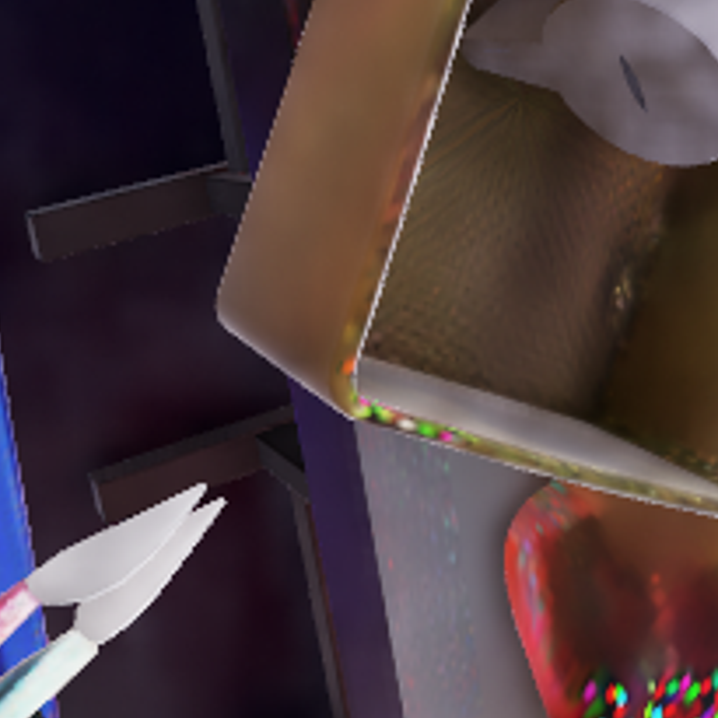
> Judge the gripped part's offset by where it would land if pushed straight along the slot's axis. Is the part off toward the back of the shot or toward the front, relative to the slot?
Toward the back

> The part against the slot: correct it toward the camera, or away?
toward the camera

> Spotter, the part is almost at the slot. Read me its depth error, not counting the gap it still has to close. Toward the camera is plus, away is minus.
-5 mm

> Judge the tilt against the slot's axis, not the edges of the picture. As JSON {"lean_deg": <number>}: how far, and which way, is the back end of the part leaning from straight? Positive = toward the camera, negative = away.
{"lean_deg": -15}

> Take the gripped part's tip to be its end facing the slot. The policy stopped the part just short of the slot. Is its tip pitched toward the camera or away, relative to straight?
Its tip is pitched toward the camera.

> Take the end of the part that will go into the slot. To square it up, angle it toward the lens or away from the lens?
Away from the lens
